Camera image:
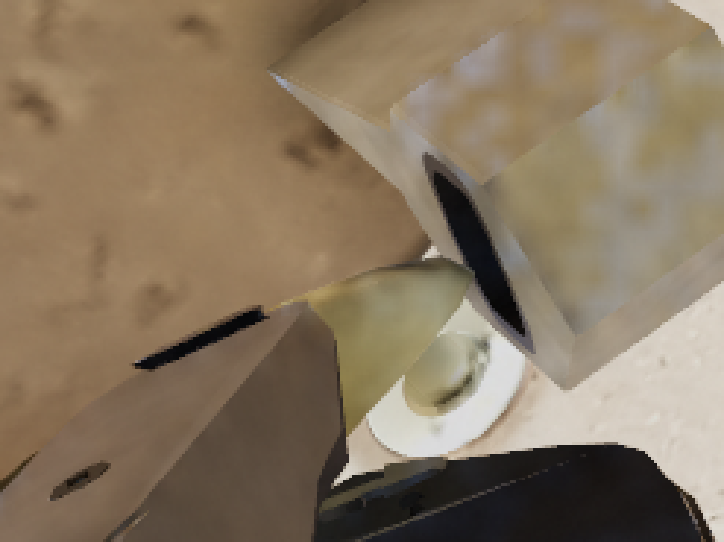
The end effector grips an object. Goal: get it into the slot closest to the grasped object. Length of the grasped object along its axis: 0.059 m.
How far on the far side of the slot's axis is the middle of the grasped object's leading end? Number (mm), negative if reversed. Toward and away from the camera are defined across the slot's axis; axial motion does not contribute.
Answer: -2
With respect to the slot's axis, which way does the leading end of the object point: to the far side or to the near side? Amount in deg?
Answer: near side, 1 degree
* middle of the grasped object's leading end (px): (469, 265)
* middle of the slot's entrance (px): (478, 253)
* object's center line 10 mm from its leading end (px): (372, 331)
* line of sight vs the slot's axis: 76 degrees
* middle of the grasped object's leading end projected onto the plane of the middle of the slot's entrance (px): (486, 253)
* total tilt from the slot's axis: 1 degree
